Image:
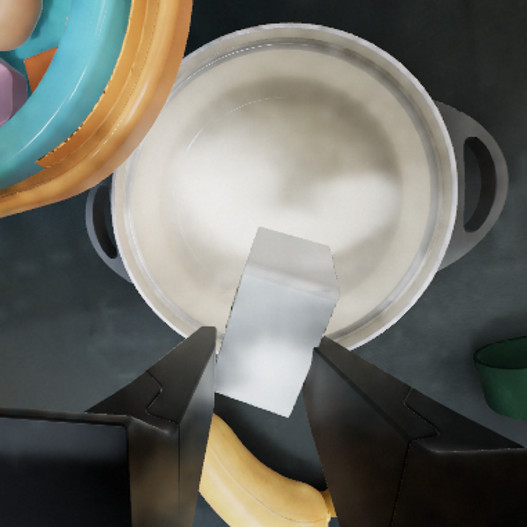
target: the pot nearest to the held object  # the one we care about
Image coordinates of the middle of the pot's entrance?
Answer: [265, 207]
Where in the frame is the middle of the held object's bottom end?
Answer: [275, 287]
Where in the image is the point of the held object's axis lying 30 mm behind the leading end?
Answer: [269, 335]
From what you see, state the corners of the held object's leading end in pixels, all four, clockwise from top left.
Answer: [258, 224], [328, 244], [290, 345], [228, 325]
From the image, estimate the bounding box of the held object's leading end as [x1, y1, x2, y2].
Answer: [228, 224, 328, 345]
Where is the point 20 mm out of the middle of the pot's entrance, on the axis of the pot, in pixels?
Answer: [260, 211]
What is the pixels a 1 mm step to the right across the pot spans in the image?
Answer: 3.0
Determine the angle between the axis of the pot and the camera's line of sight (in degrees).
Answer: 4.9°
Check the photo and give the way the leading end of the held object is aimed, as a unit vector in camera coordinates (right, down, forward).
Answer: [0.26, -0.34, 0.90]
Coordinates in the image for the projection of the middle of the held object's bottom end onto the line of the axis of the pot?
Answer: [262, 210]
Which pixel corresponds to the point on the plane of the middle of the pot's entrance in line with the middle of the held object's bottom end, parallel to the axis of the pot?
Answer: [277, 277]
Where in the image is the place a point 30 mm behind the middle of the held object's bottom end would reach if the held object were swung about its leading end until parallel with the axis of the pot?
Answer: [269, 317]
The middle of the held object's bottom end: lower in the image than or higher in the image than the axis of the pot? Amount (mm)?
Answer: lower, 24 mm
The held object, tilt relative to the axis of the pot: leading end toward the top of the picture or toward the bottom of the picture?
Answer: up
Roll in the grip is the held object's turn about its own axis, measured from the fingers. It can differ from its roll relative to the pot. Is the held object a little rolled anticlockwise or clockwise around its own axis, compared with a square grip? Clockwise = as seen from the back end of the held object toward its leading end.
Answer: clockwise
